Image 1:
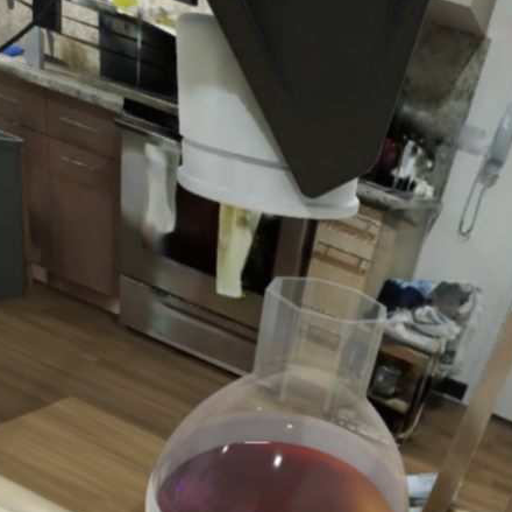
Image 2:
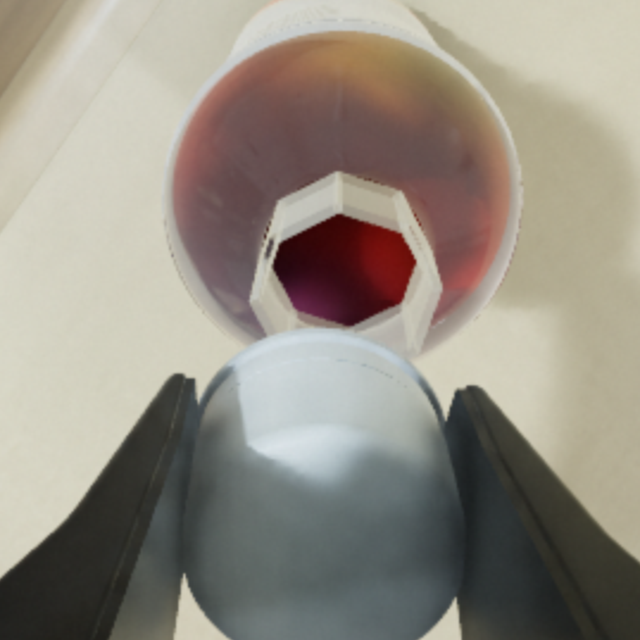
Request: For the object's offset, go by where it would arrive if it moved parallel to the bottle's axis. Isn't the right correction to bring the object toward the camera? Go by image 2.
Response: Yes
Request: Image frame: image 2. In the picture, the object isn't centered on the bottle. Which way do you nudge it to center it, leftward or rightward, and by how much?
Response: Rightward, 3.4 mm
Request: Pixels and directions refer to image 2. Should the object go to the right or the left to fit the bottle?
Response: It should go to the right.
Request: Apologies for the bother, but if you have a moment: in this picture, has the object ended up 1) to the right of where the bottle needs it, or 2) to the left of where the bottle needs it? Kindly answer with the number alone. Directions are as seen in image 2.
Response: 2
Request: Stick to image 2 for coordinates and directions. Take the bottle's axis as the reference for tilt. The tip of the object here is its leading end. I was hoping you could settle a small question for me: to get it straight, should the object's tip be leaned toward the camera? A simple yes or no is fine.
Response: No
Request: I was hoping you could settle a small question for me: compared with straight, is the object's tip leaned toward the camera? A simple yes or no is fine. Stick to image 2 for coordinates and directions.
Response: Yes
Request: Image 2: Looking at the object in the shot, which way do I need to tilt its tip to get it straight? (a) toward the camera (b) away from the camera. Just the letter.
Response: b
